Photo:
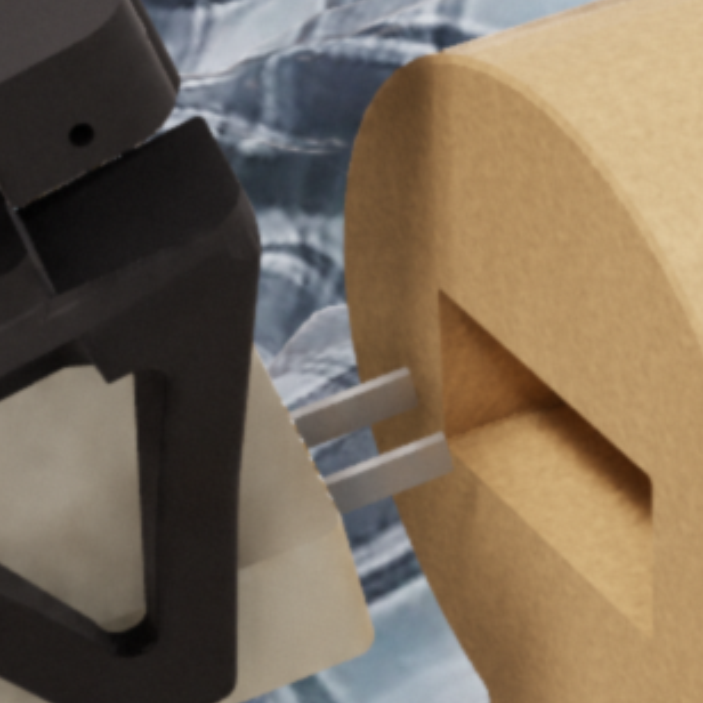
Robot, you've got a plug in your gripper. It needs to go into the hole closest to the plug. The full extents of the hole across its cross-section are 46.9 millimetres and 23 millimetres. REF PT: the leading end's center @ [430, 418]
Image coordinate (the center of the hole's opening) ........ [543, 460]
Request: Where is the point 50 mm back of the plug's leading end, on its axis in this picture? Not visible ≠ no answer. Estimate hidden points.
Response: [45, 569]

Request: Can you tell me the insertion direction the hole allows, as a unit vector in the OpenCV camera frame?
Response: [0.85, -0.35, 0.39]

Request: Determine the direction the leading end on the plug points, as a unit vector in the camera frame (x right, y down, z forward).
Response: [0.92, -0.37, 0.11]

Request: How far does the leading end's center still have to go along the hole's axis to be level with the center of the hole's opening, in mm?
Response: 2.5 mm

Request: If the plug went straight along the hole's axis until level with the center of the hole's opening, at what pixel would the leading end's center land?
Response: [448, 411]

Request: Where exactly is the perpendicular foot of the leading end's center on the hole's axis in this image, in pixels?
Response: [524, 467]

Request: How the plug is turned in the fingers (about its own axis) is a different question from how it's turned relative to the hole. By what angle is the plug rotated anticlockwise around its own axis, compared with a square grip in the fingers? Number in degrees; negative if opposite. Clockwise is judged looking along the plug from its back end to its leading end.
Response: -7

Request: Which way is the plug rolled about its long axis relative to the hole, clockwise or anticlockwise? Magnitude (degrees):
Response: clockwise, 6°

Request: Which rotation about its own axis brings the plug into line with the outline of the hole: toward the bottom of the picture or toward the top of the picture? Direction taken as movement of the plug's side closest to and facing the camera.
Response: up

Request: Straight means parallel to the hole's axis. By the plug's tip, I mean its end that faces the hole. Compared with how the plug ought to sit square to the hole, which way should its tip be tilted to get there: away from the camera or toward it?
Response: Away from the camera

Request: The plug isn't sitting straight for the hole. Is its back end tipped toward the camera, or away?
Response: Away

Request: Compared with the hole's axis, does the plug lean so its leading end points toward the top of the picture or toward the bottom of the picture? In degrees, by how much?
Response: up, 1°

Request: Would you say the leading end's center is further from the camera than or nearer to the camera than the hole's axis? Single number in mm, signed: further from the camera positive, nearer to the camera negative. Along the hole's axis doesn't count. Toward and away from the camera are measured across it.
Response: 21.1

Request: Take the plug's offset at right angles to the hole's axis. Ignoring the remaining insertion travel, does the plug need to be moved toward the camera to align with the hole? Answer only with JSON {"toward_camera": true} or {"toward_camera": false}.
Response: {"toward_camera": true}
